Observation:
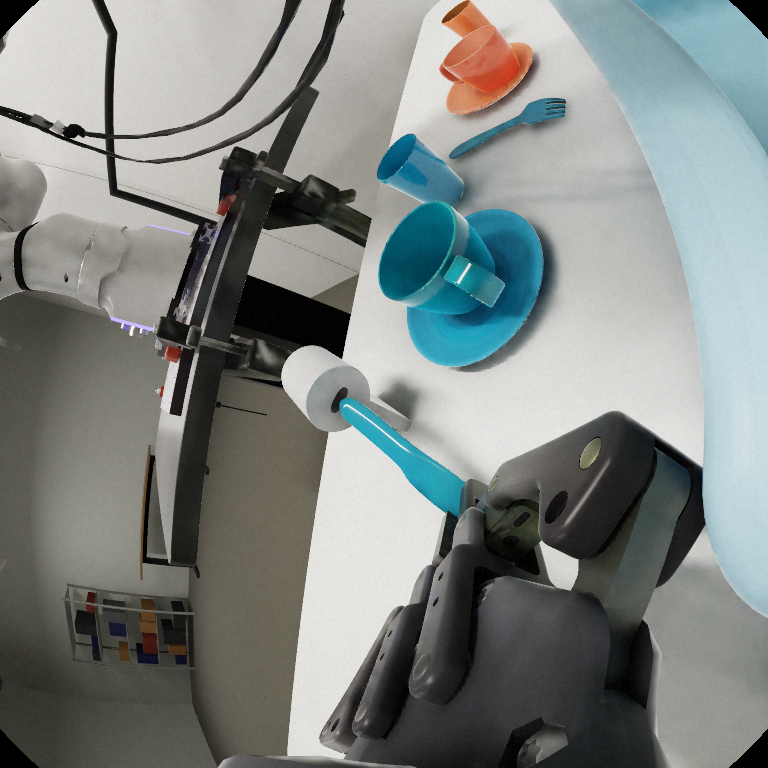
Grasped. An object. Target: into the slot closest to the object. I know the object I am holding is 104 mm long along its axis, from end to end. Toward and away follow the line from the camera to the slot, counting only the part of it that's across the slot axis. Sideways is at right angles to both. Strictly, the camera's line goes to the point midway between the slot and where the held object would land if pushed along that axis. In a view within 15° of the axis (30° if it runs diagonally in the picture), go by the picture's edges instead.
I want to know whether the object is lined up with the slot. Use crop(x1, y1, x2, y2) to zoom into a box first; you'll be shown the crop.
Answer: crop(320, 360, 420, 460)
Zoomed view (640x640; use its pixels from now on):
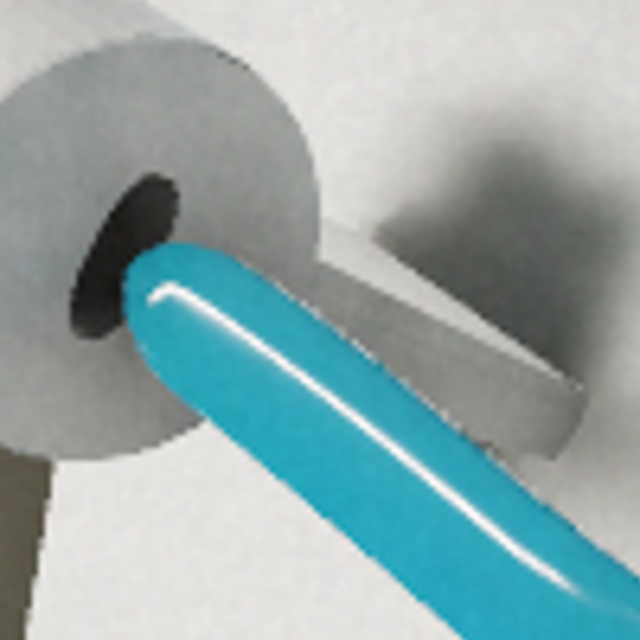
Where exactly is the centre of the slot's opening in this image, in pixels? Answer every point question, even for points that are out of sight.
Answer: (123, 257)
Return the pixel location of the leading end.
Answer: (137, 267)
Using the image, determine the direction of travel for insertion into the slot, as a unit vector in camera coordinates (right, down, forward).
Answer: [-0.51, -0.32, 0.80]
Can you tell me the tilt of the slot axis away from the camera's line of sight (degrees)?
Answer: 33 degrees
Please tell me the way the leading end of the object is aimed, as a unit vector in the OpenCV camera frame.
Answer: [-0.71, -0.53, 0.46]
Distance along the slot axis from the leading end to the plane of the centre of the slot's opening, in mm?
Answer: 3 mm
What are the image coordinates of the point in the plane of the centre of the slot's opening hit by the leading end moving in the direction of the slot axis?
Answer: (121, 254)
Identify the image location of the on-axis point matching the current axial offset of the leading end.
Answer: (139, 271)
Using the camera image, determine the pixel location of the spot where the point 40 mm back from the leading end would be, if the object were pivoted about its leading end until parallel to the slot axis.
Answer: (390, 484)
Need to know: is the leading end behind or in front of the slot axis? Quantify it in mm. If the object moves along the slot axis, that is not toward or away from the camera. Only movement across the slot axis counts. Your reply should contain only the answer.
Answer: 0 mm
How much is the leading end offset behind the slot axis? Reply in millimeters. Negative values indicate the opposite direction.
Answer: 0
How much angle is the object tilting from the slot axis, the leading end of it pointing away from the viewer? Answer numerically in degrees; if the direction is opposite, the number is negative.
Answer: -26
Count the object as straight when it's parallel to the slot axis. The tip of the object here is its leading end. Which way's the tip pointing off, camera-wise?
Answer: Toward the camera.
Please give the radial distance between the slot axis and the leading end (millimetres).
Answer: 0 mm
